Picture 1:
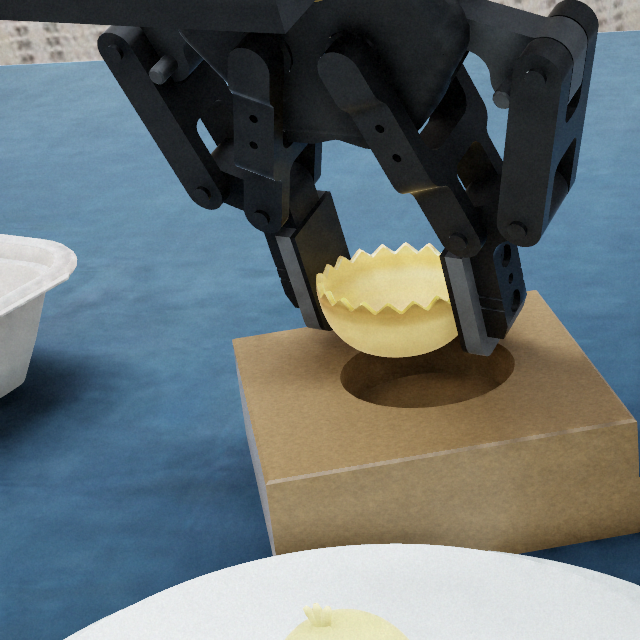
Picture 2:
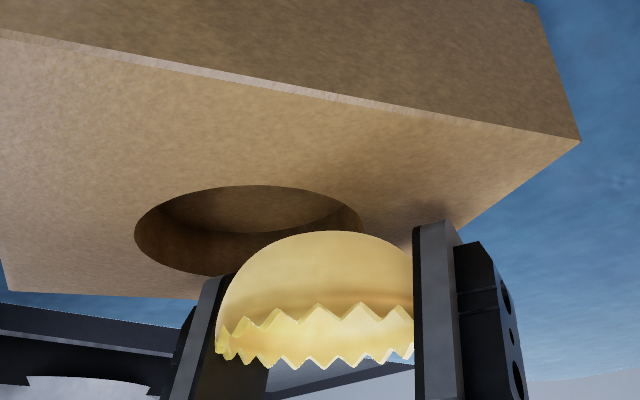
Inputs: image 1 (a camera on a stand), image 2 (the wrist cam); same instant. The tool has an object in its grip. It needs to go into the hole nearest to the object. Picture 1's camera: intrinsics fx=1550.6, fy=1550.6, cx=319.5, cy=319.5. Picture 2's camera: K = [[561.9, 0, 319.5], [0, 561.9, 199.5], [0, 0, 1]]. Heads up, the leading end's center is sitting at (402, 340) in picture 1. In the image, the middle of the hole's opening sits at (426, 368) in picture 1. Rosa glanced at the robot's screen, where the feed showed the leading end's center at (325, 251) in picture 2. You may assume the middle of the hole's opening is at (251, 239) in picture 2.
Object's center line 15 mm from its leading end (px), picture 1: (398, 292)
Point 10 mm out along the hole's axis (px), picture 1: (423, 336)
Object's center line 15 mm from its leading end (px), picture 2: (329, 318)
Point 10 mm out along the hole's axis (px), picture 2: (252, 283)
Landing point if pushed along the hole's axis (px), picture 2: (324, 239)
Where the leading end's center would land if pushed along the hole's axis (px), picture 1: (403, 349)
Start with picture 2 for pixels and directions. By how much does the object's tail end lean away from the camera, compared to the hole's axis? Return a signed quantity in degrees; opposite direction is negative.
1
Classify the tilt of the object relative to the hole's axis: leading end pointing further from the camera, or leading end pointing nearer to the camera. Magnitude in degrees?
1° nearer
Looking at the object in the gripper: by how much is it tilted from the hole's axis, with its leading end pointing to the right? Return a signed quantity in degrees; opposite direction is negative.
2
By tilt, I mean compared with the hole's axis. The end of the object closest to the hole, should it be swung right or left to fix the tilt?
It should be swung left.
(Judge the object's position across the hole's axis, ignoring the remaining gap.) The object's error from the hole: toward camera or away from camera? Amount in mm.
Away from camera, 1.8 mm.
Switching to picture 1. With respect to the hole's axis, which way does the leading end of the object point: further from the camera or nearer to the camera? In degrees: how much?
1° further
